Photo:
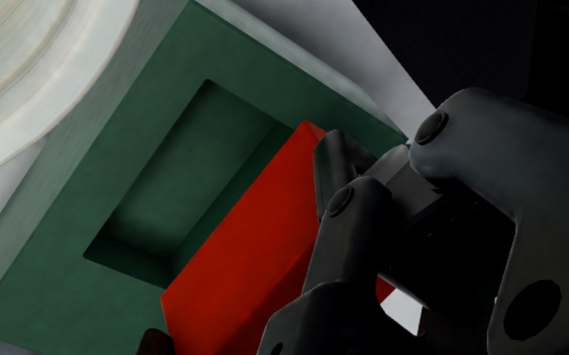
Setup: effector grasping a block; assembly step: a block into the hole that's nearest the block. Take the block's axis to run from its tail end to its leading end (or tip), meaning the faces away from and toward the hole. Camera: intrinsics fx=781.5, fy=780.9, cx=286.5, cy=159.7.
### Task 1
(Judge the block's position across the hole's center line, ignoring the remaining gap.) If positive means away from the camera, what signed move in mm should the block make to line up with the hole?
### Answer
+1.2 mm
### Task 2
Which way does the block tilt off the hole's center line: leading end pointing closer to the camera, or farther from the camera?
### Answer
Closer
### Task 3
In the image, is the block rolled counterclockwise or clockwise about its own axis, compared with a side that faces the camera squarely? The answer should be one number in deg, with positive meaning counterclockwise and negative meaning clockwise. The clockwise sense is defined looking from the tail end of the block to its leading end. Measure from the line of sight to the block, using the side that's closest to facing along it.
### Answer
33
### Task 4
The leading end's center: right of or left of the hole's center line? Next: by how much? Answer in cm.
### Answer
1.58 cm right
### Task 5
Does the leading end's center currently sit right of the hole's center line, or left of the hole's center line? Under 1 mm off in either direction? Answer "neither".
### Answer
Right
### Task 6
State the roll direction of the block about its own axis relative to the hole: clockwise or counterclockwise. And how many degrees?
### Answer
0 degrees
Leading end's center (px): [273, 230]
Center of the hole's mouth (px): [192, 195]
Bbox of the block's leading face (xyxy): [159, 121, 385, 316]
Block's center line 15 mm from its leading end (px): [292, 272]
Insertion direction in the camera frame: [-0.27, -0.45, 0.85]
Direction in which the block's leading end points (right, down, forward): [-0.30, -0.57, 0.77]
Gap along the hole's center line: 3.14 cm
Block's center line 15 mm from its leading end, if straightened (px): [290, 266]
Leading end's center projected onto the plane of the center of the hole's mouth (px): [244, 170]
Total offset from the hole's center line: 1.58 cm
